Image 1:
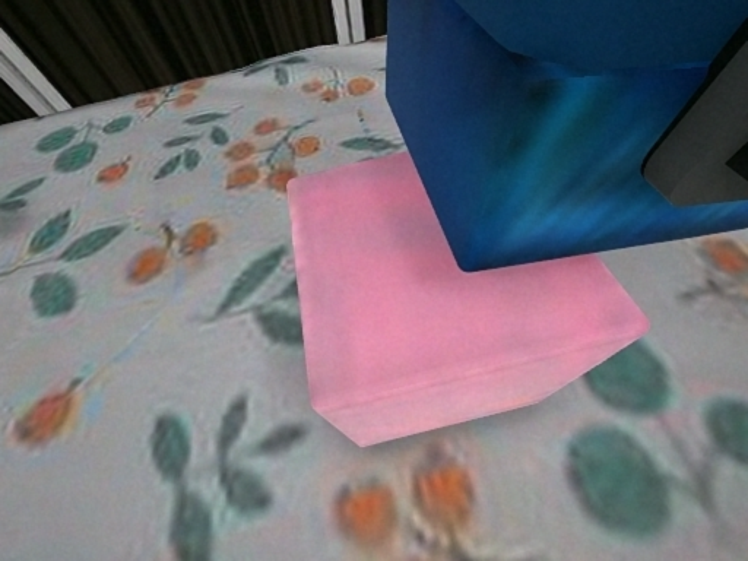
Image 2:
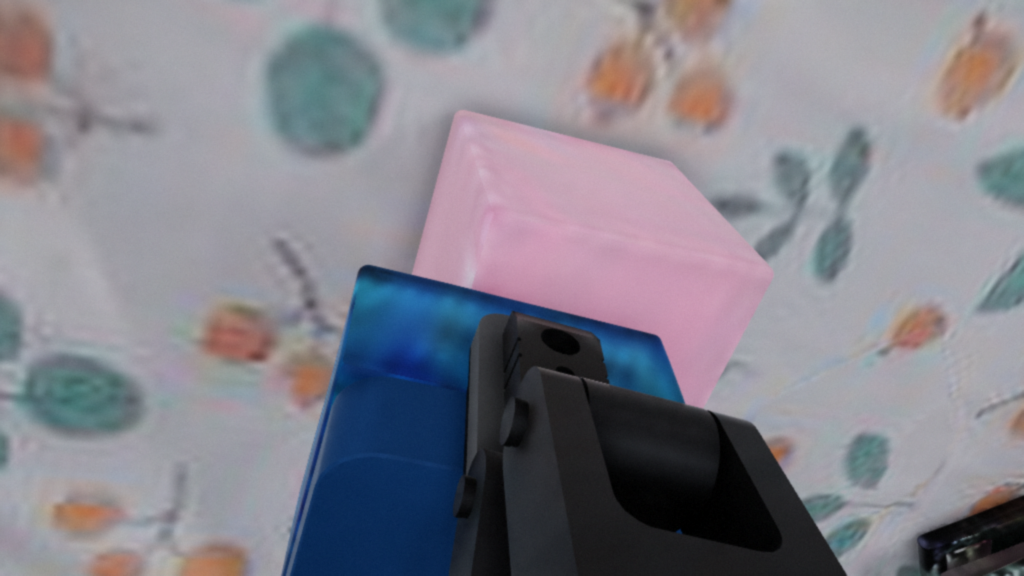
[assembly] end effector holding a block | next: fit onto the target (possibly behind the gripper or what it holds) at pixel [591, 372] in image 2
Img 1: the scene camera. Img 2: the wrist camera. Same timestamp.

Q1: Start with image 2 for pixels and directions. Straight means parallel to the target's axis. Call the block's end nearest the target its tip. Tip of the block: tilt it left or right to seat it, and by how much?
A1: Left by 6°

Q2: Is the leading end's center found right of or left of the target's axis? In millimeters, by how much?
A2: Left, 29 mm

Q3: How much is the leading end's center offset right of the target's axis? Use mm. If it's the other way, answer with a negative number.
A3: -29

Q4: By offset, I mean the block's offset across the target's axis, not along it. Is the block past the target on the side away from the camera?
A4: No

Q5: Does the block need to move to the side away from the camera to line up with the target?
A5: Yes

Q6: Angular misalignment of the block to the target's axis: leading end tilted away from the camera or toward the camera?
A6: Away

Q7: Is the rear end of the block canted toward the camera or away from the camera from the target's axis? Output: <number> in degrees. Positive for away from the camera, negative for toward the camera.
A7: -2

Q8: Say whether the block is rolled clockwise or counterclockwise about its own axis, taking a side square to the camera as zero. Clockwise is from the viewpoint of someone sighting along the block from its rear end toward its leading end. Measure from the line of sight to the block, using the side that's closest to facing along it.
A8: Clockwise

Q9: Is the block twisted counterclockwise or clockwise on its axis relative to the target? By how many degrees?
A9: Clockwise, 1 degree
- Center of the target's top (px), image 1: (431, 234)
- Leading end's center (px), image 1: (539, 152)
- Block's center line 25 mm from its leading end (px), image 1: (599, 25)
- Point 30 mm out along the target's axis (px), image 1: (440, 121)
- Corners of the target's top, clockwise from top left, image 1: (284, 175), (503, 126), (658, 326), (310, 414)
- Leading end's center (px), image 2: (471, 416)
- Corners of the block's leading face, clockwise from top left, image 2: (361, 257), (662, 333), (555, 536), (299, 491)
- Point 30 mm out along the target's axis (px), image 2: (630, 463)
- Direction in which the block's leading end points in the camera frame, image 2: [-0.07, -0.52, 0.85]
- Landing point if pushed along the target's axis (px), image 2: (465, 384)
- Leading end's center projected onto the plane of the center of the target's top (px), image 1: (525, 187)

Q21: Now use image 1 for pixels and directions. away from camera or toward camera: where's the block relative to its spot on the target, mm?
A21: away from camera, 22 mm

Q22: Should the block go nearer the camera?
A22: Yes
